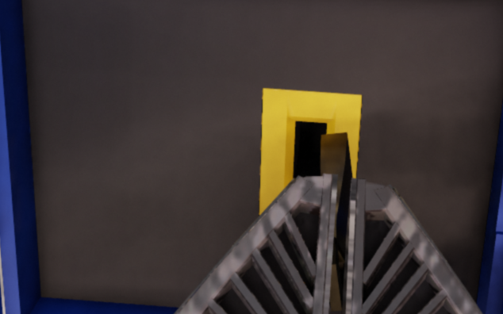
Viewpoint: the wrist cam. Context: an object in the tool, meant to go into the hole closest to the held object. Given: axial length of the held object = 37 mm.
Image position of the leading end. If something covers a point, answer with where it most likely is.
[338, 164]
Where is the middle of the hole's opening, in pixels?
[309, 157]
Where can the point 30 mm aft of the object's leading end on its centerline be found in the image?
[334, 258]
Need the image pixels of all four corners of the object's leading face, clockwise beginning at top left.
[321, 134], [347, 132], [354, 193], [329, 195]
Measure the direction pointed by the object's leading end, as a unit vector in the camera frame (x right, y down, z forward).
[0.02, -0.34, 0.94]
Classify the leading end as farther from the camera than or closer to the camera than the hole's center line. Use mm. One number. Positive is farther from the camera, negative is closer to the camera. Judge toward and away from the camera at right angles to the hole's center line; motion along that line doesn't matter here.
-5
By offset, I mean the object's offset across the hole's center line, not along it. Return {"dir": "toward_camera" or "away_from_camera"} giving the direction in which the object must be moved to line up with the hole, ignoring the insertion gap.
{"dir": "away_from_camera"}
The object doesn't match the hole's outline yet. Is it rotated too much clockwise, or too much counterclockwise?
It's rotated too much counterclockwise.
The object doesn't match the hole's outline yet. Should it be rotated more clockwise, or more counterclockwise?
It should be rotated more clockwise.
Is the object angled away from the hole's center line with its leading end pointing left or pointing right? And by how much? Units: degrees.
Left, 1 deg
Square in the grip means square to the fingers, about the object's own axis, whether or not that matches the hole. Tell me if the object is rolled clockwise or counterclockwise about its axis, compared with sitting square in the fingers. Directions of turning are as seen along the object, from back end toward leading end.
Counterclockwise
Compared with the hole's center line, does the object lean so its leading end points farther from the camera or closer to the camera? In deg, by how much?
0 deg
